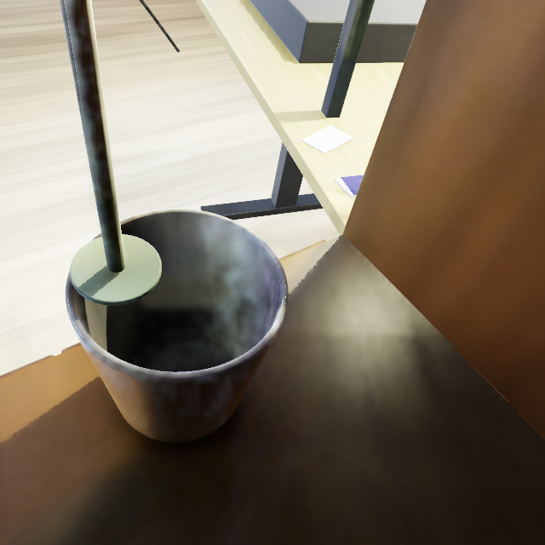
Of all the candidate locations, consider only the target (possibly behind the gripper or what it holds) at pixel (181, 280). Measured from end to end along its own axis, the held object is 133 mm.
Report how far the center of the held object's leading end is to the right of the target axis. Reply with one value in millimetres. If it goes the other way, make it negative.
-19
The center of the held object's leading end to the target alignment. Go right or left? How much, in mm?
right, 19 mm
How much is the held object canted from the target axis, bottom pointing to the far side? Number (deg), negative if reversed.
3
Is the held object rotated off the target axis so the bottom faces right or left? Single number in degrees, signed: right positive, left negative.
0
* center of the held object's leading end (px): [117, 270]
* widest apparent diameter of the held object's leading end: 92 px
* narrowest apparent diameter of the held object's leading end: 68 px
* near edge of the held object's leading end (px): [117, 306]
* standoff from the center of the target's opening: 3 mm
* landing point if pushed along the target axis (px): [118, 277]
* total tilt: 3°
